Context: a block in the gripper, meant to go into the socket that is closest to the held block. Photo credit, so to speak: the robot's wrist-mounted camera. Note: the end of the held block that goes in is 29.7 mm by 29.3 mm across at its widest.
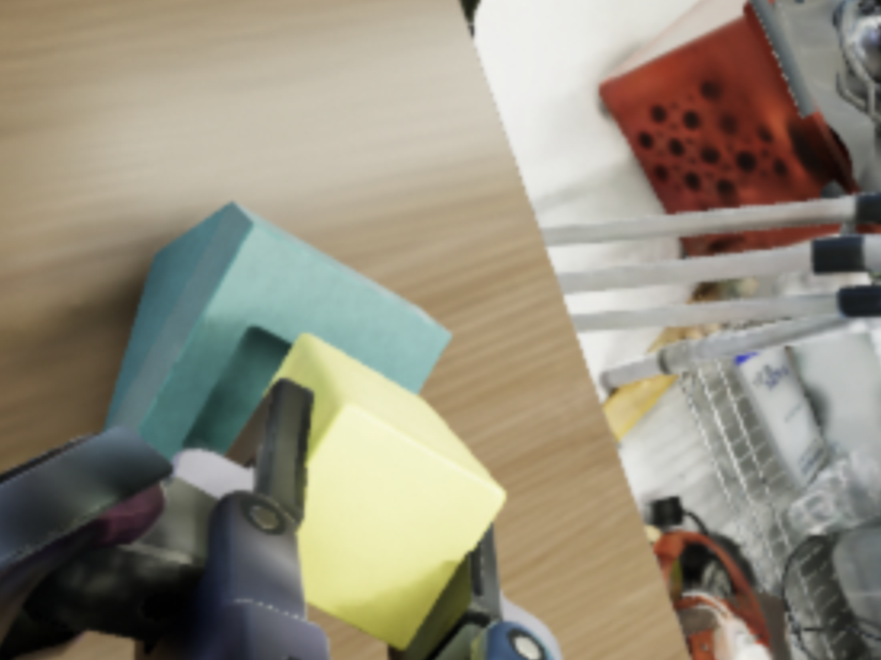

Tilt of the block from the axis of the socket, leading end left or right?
Right
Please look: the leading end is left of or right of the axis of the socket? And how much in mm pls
5.3 mm right
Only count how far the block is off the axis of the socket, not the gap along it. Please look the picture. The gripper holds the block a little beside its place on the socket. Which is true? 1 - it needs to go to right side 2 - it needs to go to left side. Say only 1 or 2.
2
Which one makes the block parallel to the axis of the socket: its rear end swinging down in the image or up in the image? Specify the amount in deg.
5 degrees down
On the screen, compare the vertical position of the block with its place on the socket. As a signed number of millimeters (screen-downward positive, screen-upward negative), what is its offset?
-5.0 mm
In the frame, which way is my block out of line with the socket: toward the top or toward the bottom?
top
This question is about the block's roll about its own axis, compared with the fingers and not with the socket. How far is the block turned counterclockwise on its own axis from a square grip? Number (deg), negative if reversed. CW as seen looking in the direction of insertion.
-1
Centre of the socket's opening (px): [277, 418]
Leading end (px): [328, 432]
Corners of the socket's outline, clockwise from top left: [250, 321], [374, 387], [302, 509], [178, 450]
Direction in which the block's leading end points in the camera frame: [-0.15, -0.30, 0.94]
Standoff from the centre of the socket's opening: 25.2 mm
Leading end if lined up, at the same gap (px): [301, 459]
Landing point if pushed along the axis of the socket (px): [301, 394]
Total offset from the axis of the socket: 7.3 mm
